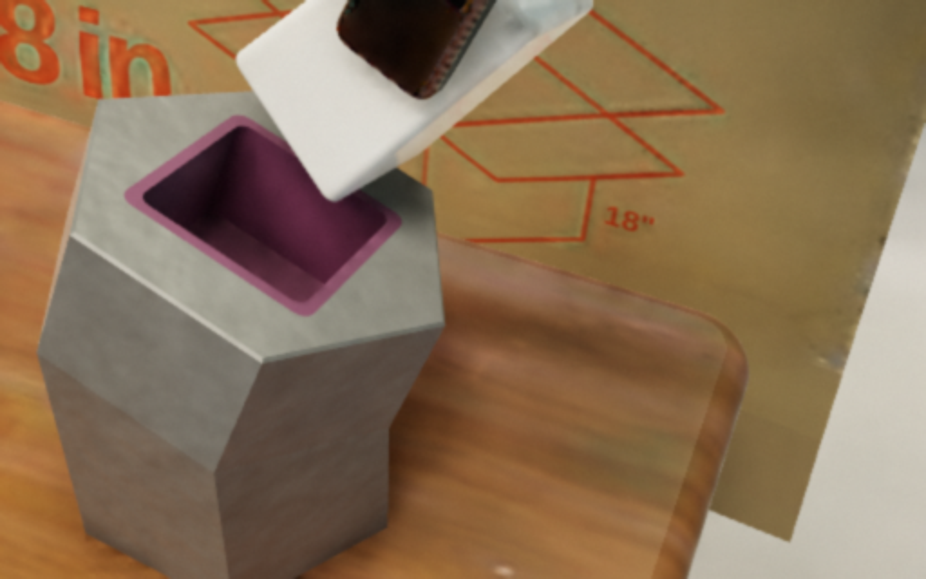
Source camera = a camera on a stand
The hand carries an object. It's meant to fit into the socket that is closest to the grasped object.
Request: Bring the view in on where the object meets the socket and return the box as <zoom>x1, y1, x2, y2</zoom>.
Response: <zoom>70, 0, 550, 480</zoom>
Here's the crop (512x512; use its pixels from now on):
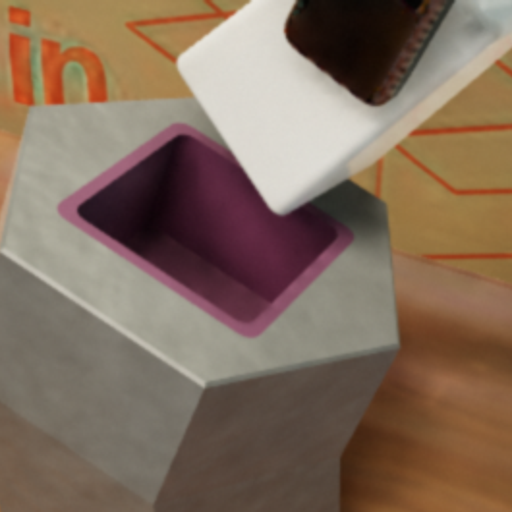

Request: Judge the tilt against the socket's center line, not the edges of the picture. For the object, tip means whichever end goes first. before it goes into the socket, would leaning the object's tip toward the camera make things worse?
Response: no

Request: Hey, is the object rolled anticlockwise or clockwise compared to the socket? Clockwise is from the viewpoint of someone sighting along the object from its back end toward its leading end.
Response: Clockwise

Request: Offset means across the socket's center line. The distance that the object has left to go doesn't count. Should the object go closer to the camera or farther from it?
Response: Closer

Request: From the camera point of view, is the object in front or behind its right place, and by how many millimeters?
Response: Behind, 25.1 mm

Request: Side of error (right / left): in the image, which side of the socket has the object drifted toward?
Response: Right

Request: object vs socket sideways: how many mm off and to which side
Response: 3.4 mm, right

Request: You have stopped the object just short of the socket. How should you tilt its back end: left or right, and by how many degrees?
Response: Left, 22°

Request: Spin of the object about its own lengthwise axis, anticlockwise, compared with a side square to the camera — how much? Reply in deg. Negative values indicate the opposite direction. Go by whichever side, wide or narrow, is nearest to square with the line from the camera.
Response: -8

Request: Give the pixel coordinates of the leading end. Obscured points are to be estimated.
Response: (276, 115)

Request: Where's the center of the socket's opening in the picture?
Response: (213, 222)

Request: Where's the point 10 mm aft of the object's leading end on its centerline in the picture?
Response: (309, 90)

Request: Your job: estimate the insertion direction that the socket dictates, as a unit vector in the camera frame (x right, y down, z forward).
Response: [-0.38, 0.69, 0.61]

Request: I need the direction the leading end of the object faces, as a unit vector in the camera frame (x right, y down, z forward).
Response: [-0.67, 0.40, 0.63]

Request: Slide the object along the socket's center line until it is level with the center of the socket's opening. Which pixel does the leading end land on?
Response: (259, 157)

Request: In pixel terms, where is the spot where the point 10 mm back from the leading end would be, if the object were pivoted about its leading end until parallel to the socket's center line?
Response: (293, 74)

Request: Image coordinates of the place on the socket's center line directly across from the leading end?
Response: (230, 179)
